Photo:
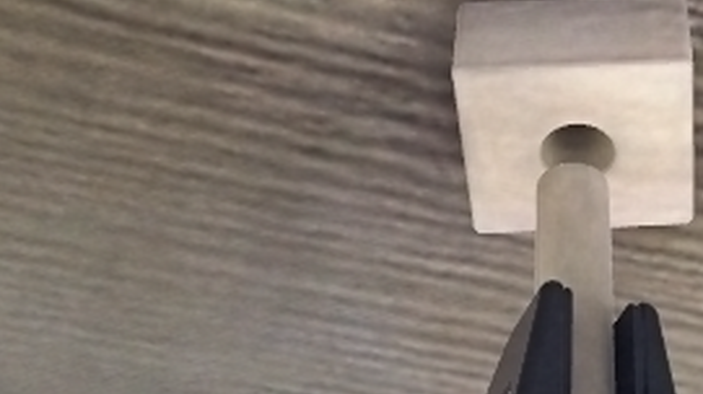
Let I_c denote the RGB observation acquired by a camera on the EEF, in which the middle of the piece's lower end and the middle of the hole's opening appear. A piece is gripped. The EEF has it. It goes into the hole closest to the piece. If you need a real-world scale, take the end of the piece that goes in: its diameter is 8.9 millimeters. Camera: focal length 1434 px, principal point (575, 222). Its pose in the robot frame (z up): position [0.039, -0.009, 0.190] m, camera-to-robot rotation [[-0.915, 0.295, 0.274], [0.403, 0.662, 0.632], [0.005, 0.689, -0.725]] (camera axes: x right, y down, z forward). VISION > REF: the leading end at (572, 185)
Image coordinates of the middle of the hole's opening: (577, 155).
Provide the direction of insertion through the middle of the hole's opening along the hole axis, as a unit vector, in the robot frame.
[0.00, 0.00, -1.00]
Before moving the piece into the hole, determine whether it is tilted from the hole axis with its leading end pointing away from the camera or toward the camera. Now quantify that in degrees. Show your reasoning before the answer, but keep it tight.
If it were straight, the piece would be seen about 42° from end-on
It's seen about 47° from end-on
Its rear end leans 47 - 42 = 5° away from the camera, so its leading end points toward the camera
So: toward, 5 deg
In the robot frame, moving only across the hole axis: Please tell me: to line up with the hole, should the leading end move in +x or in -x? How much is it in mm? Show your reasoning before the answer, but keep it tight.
Move right ≈ 0.7 mm, along [-0.92, 0.40, 0.00]
Move away from the camera ≈ 6.9 mm, along [0.40, 0.92, 0.00]
x: 0.7 × -0.92 + 6.9 × 0.4 = 2.1 mm
So: +x, 2.1 mm
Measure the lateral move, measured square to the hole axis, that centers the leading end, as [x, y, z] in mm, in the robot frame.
[2.1, 6.6, 0.0]
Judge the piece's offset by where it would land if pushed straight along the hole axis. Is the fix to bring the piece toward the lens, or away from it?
Away from the lens, 6.9 mm.
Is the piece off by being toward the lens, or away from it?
Toward the lens, 6.9 mm.
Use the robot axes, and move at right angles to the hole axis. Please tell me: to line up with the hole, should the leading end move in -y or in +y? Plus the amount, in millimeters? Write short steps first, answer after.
Move right ≈ 0.7 mm, along [-0.92, 0.40, 0.00]
Move away from the camera ≈ 6.9 mm, along [0.40, 0.92, 0.00]
y: 0.7 × 0.4 + 6.9 × 0.92 = 6.6 mm
So: +y, 6.6 mm
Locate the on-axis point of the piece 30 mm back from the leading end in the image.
(576, 389)
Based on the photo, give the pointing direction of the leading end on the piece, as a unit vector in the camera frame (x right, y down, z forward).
[-0.02, -0.75, 0.66]
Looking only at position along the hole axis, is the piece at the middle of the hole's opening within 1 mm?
no
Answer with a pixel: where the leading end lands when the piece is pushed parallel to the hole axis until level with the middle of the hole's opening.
(572, 114)
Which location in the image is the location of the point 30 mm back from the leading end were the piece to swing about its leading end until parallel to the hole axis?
(573, 374)
